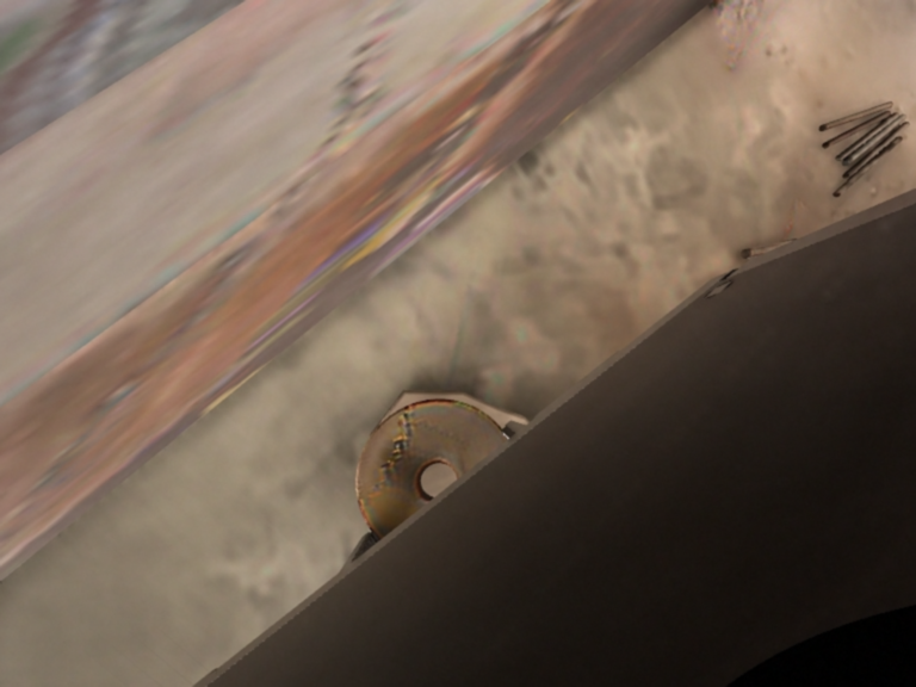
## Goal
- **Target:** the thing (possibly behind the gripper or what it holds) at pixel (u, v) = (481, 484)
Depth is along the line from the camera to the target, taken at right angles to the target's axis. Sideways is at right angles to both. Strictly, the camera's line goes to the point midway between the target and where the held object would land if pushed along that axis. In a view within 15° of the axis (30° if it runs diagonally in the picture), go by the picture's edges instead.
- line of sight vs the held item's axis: 19 degrees

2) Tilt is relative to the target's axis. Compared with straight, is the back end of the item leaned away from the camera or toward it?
Toward the camera

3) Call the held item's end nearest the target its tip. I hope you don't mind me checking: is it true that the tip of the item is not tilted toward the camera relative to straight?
Yes
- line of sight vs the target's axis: 26 degrees
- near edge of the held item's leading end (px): (397, 410)

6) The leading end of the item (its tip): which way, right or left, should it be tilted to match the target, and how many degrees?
Left, 6°

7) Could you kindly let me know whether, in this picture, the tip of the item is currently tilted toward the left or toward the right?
The tip is tilted toward the right.
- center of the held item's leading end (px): (438, 479)
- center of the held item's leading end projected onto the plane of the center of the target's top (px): (427, 454)

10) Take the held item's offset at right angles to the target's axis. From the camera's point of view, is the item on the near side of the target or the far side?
The near side.

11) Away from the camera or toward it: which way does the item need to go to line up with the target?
away
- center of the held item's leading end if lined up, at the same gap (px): (503, 515)
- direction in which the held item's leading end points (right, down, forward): [-0.09, 0.01, 1.00]
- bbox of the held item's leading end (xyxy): [357, 399, 517, 559]
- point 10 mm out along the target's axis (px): (486, 492)
